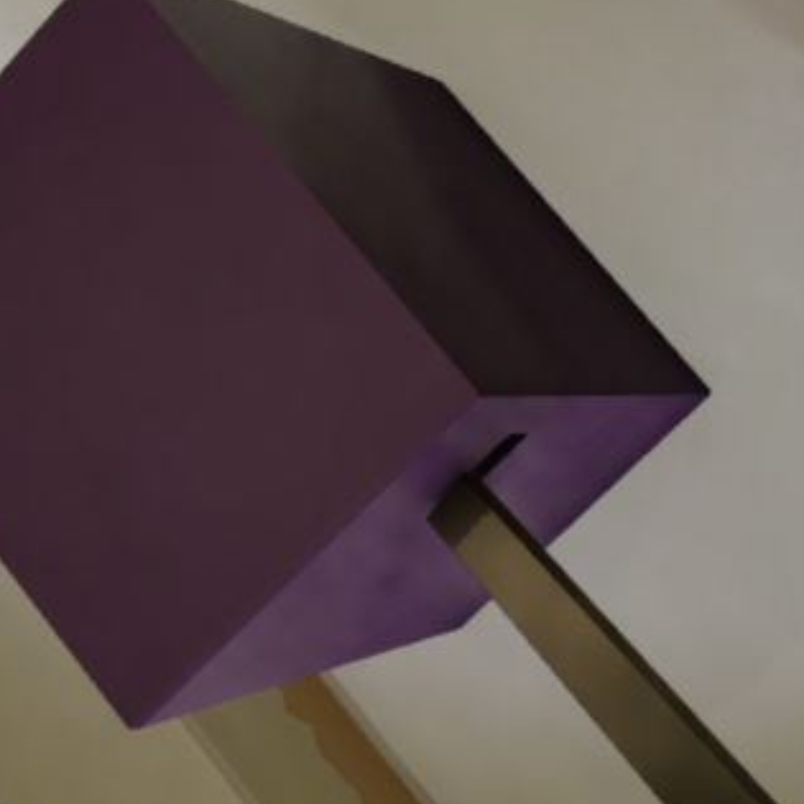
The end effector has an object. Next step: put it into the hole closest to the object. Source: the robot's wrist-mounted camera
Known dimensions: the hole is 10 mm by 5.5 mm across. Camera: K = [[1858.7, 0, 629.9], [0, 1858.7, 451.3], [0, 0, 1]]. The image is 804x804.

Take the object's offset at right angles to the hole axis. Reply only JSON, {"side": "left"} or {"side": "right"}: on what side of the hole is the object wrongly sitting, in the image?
{"side": "left"}

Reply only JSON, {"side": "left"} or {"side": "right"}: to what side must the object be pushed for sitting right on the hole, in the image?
{"side": "right"}

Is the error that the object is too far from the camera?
No

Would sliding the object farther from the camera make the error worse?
No

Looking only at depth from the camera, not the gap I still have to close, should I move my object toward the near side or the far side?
Toward the far side.

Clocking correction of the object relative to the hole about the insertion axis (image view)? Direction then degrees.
CW 7 deg

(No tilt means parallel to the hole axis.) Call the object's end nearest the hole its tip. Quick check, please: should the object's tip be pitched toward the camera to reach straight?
Yes

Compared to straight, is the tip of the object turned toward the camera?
No

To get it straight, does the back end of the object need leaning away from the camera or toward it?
Away from the camera
